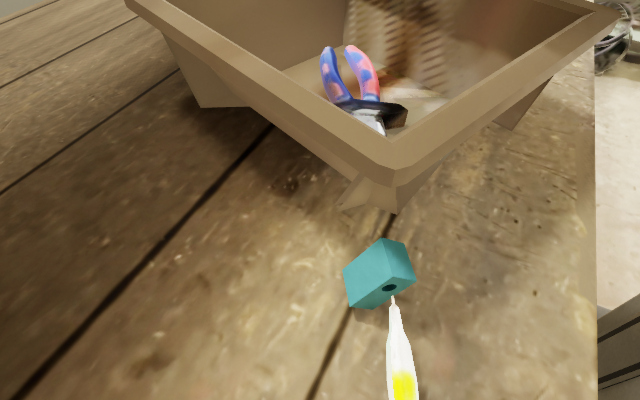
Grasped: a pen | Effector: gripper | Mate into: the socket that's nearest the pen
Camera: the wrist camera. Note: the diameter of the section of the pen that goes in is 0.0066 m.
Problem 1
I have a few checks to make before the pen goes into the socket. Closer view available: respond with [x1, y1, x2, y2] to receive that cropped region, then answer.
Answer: [350, 250, 450, 350]
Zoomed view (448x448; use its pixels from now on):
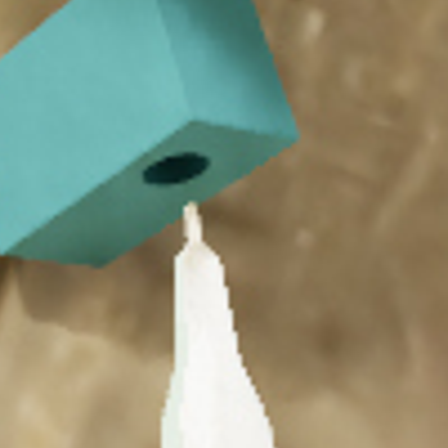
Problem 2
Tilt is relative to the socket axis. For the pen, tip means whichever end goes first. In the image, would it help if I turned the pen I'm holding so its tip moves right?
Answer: No
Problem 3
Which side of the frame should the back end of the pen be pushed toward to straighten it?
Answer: Right
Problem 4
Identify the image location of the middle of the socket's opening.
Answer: [175, 169]
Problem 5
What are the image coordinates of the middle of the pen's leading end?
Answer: [190, 205]
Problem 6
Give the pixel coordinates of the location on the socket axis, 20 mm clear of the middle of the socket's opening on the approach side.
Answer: [215, 309]
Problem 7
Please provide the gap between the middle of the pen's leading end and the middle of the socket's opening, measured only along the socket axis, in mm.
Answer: 6
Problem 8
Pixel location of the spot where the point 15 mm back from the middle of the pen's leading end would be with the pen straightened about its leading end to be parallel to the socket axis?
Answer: [221, 313]
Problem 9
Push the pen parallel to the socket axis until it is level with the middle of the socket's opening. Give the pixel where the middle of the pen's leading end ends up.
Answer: [178, 162]
